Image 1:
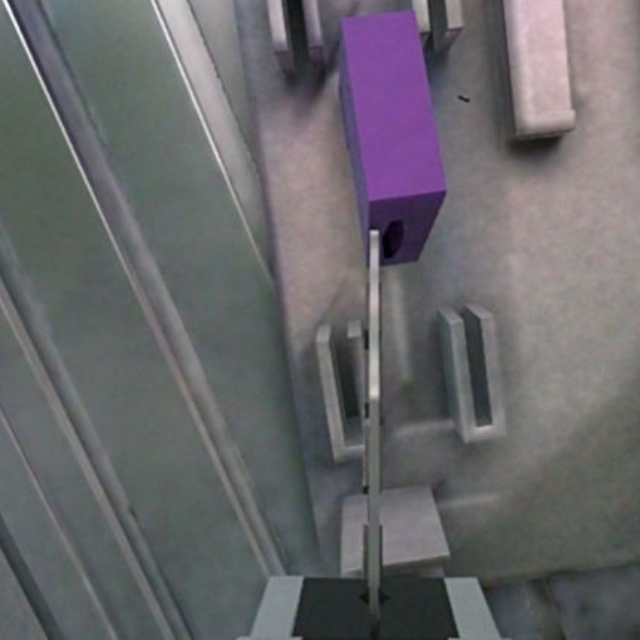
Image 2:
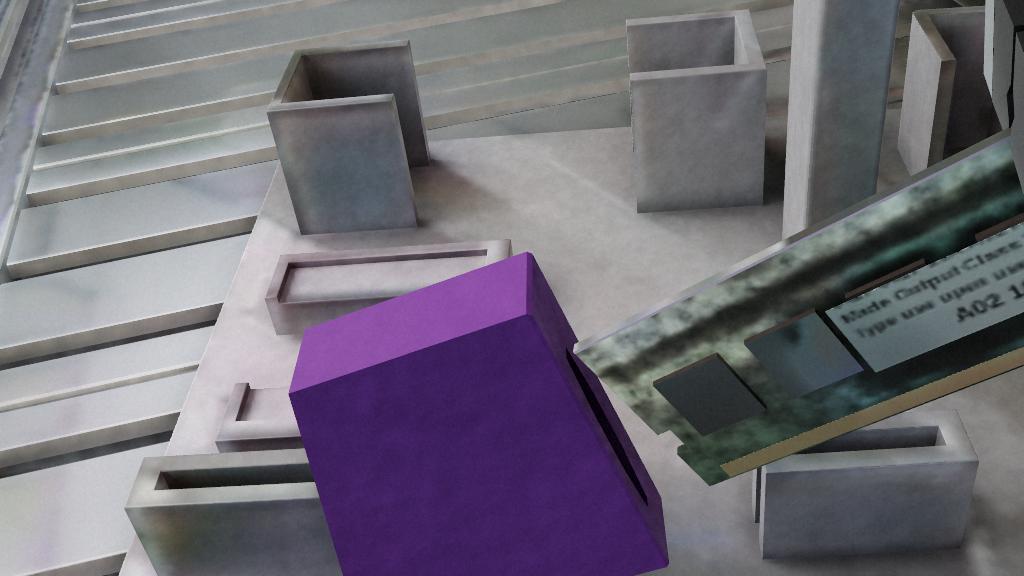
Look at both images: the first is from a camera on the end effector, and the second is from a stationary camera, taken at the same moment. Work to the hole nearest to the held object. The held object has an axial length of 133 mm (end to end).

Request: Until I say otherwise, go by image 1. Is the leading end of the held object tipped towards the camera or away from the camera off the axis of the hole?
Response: away
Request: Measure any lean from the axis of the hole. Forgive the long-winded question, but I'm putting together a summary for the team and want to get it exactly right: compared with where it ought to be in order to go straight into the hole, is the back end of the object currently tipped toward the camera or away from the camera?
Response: Toward
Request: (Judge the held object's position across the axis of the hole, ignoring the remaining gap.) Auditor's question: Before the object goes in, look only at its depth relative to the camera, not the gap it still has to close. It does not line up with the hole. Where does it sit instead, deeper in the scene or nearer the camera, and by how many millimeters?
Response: Nearer the camera, 5.9 mm
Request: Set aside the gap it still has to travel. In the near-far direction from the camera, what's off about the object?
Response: It's too near the camera.
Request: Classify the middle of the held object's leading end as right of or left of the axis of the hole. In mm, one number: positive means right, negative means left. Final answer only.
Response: -5.0
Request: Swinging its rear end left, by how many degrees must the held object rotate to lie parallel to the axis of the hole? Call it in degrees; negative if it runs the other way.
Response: -7
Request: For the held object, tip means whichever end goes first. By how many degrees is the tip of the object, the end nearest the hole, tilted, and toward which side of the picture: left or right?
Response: 7° to the right
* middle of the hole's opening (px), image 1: x=391, y=241
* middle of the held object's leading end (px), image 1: x=373, y=270
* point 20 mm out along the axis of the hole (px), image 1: x=406, y=331
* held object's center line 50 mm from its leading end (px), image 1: x=372, y=529
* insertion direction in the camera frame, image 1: [-0.14, -0.97, 0.18]
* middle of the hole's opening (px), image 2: x=609, y=431
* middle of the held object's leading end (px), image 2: x=644, y=418
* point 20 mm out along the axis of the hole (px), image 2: x=742, y=392
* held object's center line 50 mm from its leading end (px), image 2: x=1000, y=263
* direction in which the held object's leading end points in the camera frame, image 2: [-0.75, 0.41, 0.52]
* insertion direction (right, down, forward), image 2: [-0.91, 0.31, 0.26]
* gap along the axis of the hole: 7.0 mm
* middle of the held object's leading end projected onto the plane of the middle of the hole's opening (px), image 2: x=596, y=432
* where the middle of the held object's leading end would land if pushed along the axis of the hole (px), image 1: x=368, y=238
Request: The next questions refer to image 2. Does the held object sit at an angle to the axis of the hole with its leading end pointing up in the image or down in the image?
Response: down
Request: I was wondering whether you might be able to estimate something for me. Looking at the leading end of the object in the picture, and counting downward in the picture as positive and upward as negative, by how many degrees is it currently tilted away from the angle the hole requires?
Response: +6°
